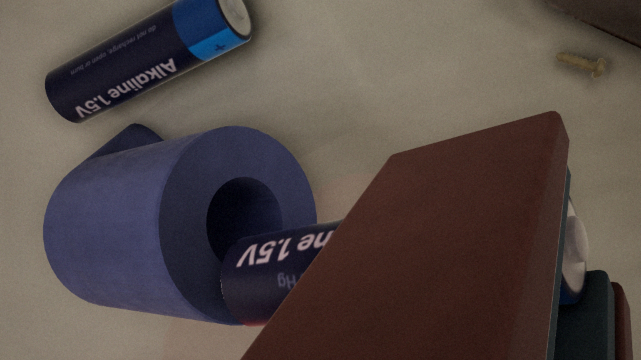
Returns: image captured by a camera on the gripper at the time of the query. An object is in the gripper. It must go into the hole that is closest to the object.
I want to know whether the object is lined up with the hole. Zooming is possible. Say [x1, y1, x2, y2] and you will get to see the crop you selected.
[90, 70, 380, 360]
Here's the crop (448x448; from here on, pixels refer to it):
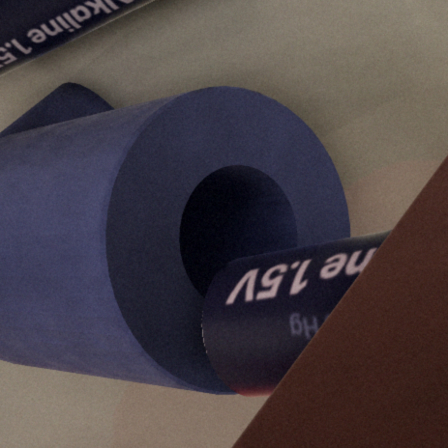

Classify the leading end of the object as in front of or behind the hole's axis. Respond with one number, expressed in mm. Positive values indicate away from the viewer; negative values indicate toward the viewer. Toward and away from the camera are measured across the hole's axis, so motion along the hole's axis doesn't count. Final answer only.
-4.9

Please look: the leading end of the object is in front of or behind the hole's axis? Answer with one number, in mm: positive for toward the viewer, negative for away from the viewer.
4.9

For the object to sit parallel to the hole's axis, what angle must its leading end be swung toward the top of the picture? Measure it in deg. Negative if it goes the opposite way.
7.3

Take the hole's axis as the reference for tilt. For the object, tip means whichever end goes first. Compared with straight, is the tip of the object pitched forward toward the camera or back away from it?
The tip is pitched forward toward the camera.

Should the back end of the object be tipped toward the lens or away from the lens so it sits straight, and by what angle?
Toward the lens, 9.4°
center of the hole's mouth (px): (241, 238)
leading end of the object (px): (248, 326)
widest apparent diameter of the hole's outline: 147 px
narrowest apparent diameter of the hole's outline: 118 px
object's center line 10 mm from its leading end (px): (324, 316)

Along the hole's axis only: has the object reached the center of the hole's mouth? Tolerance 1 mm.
no
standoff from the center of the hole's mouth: 7.9 mm
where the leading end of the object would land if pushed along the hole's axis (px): (203, 323)
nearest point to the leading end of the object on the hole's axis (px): (286, 236)
